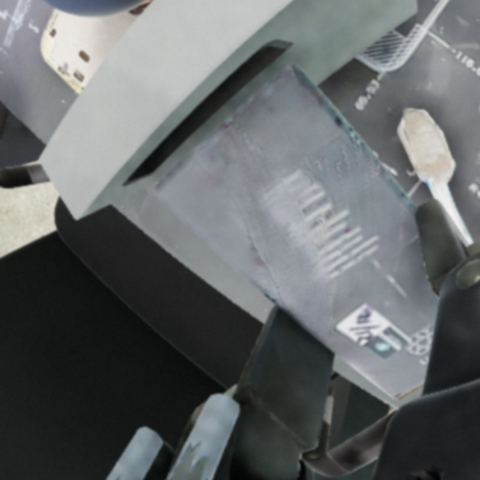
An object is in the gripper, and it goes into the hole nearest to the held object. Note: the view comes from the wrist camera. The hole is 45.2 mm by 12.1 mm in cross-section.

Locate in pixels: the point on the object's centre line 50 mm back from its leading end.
[362, 277]
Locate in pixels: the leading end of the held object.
[216, 124]
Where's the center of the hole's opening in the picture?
[197, 118]
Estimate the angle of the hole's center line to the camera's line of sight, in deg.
76°
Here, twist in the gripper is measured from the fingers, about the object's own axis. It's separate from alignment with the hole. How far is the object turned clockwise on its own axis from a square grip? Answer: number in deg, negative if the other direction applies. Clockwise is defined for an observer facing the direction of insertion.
7
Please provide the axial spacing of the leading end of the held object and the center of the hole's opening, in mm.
3.5 mm
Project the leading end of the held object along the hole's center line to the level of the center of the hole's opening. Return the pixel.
[207, 112]
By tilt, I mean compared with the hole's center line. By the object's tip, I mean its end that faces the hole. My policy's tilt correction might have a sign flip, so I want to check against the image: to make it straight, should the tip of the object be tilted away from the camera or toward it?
The tip should be tilted away from the camera.
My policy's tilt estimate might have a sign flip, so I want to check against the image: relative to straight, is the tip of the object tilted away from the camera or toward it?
The tip is tilted toward the camera.
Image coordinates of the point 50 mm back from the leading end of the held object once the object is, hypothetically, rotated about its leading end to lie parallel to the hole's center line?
[354, 310]
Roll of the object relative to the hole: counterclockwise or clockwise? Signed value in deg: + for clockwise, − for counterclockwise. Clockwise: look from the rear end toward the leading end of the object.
12
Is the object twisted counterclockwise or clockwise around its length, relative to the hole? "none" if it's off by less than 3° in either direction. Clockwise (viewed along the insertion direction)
Clockwise
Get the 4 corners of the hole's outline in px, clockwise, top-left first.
[122, 184], [264, 45], [286, 49], [153, 171]
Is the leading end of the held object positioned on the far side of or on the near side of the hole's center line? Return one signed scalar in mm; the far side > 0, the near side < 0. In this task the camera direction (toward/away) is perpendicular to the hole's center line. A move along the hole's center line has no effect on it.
0.4
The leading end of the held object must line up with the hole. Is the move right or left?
Left
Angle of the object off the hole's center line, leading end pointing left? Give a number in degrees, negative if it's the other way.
8
